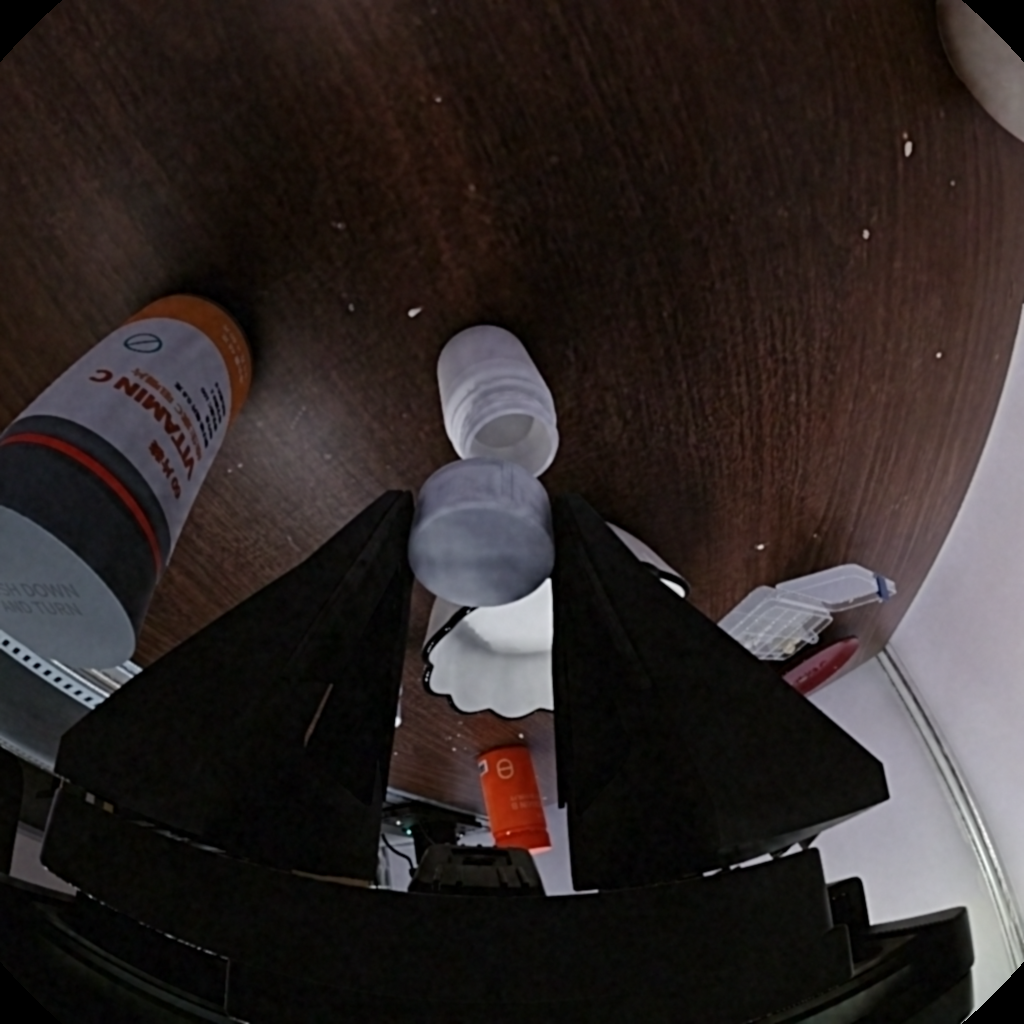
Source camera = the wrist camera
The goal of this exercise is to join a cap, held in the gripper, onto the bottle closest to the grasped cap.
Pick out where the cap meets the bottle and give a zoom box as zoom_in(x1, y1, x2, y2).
zoom_in(310, 360, 580, 630)
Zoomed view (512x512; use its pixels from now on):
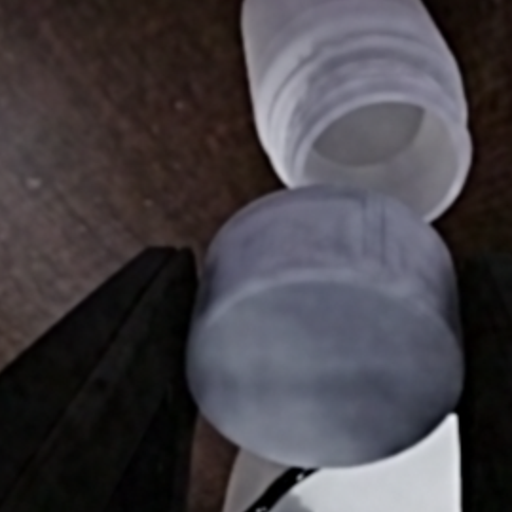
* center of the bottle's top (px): (382, 171)
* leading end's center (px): (328, 291)
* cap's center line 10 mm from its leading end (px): (325, 349)
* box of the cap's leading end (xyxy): [202, 182, 456, 383]
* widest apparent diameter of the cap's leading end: 255 px
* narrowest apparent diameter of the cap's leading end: 199 px
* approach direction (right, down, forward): [-0.19, -0.66, 0.73]
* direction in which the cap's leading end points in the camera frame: [-0.01, -0.62, 0.78]
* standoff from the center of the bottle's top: 24.4 mm
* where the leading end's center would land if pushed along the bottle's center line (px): (302, 172)
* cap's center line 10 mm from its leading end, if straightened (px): (342, 353)

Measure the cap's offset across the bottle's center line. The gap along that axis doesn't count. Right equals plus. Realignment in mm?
10.7 mm

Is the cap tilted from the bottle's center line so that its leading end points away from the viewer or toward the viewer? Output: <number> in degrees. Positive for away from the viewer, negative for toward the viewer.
5.8

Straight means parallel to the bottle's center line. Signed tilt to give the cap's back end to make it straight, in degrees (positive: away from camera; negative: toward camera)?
+5.8°

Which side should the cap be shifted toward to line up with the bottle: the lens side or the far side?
the far side

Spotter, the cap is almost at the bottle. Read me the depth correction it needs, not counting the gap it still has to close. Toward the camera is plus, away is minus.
-3.4 mm

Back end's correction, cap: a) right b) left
a

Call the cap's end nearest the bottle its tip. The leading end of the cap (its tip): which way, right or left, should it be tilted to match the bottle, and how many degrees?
Left, 9.4°
